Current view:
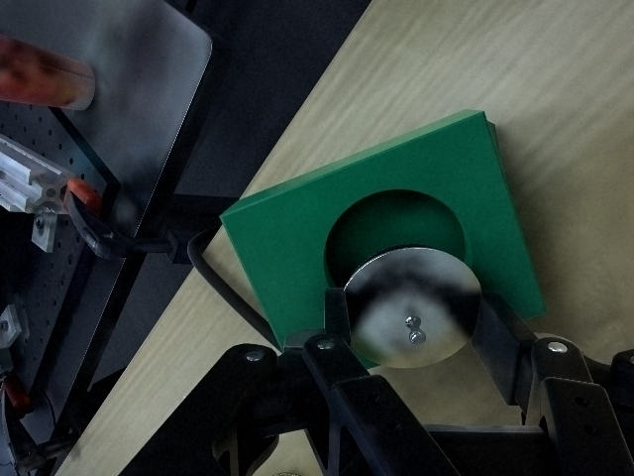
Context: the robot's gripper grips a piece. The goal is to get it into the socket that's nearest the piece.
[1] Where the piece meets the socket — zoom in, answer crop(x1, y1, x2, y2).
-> crop(220, 90, 550, 420)
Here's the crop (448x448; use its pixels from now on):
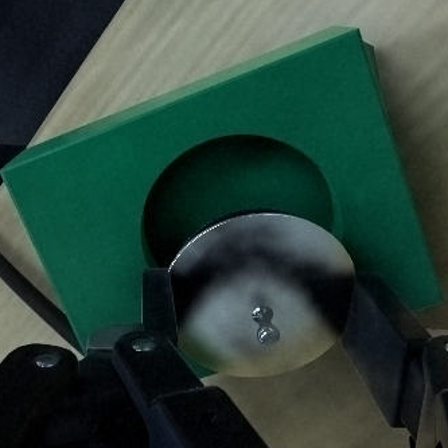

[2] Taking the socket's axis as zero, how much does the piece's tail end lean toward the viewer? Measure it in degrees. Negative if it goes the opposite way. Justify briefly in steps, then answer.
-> If it were straight, the piece would be seen about 24° from end-on
It's seen about 35° from end-on
Its tail end leans 35 - 24 = 11° away from the viewer, so its leading end points toward the viewer
So: -11

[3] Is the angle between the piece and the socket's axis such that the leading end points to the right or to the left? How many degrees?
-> Left, 1°

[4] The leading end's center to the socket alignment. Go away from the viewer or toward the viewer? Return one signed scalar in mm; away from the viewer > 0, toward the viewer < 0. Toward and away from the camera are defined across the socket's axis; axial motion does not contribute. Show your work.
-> Leading end at (253, 284), socket at (240, 233)
Gap along the axis ≈ 4.8 mm
Pushed straight in, it lands at (252, 277)
Its miss has a component of 45.4 px away from the viewer
Scale that way ≈ 3.43 px/mm
Offset = 45.4 / 3.43 = 13.2 mm
So: -13.2
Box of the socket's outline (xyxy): [140, 134, 342, 324]
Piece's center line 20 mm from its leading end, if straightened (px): (261, 317)
